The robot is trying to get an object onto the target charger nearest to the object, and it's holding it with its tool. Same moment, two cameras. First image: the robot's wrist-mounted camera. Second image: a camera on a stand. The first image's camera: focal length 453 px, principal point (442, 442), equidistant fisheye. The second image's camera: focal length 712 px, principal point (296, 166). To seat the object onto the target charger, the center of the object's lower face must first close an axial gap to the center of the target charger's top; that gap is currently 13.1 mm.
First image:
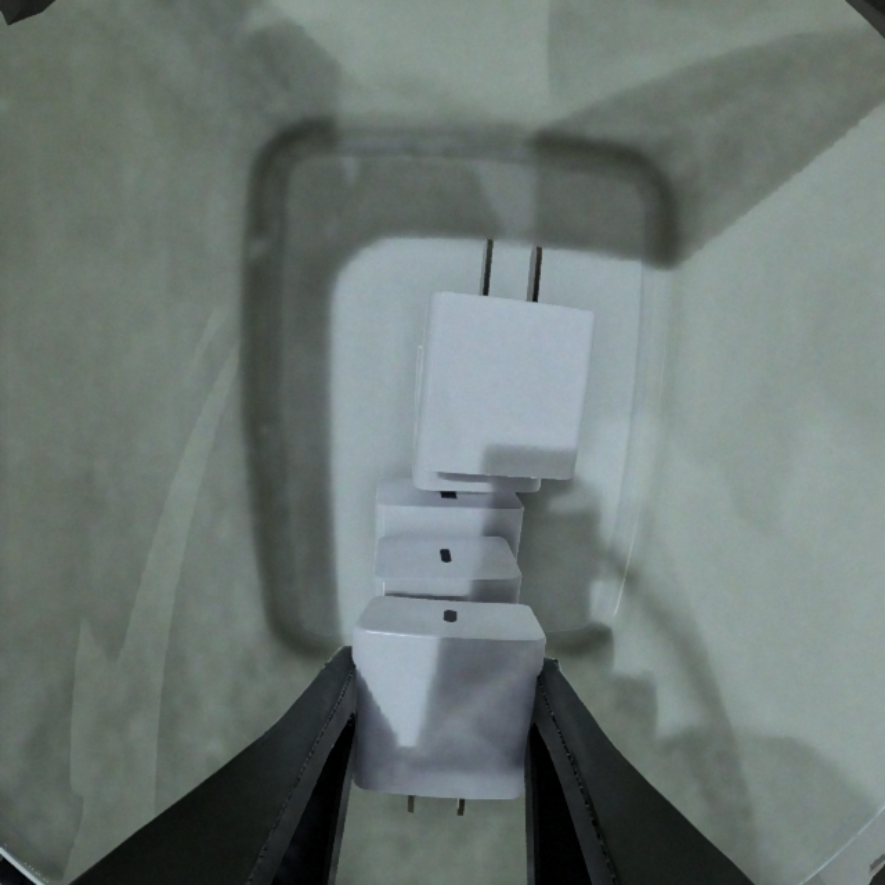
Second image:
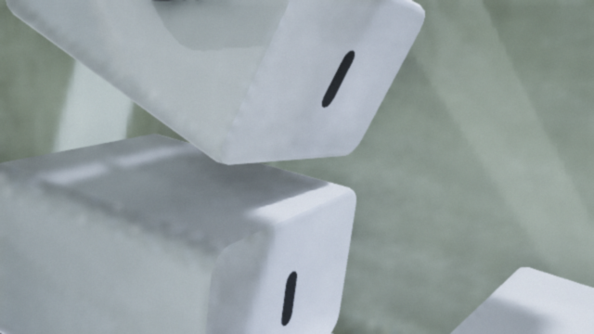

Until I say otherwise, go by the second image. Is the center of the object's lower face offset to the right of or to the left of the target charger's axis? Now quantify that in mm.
right, 0.2 mm

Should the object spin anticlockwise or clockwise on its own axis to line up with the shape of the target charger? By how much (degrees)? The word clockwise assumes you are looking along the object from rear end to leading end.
anticlockwise, 1.5°

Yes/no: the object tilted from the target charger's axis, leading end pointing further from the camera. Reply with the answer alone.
yes

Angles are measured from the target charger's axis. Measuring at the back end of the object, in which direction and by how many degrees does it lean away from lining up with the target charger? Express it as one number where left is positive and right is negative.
-18.1°

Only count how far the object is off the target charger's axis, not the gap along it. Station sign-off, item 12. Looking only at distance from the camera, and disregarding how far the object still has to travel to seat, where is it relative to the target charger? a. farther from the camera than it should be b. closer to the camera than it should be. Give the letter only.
a

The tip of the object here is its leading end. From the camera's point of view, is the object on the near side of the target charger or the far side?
The far side.

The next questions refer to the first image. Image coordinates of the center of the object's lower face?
(445, 675)

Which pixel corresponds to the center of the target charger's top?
(445, 642)

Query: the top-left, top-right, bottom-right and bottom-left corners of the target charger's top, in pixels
(375, 578), (521, 577), (504, 690), (380, 693)

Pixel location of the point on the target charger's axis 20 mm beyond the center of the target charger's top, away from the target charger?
(452, 691)

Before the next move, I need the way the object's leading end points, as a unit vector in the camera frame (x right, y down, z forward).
[0.03, 0.06, 1.00]

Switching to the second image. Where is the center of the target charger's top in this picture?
(181, 175)

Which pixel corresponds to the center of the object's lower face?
(189, 90)

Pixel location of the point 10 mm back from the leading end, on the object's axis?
(216, 29)

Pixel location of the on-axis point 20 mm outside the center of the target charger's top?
(192, 45)

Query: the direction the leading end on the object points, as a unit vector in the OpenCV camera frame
[-0.43, 0.85, 0.29]

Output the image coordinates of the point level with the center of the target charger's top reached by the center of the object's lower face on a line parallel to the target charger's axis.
(182, 173)

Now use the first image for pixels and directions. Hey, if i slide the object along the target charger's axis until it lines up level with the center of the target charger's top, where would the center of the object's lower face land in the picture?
(442, 643)

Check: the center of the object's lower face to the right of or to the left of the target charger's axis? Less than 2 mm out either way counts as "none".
none

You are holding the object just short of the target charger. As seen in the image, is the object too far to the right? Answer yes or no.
No
